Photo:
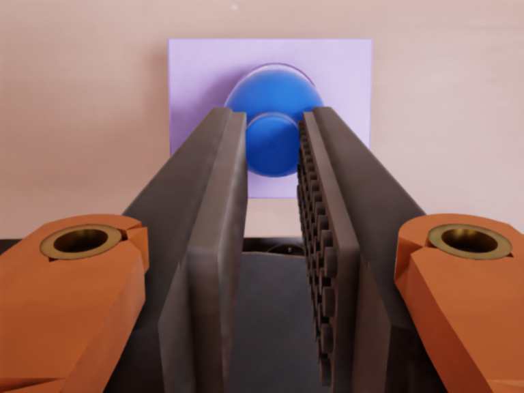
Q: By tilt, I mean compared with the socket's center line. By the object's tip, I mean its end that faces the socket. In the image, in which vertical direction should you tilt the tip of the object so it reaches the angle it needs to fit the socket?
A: Down
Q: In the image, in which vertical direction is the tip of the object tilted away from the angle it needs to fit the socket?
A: Up
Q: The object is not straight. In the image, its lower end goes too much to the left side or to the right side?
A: right
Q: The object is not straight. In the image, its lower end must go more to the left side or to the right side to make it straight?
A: left
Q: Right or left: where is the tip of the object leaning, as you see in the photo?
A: right
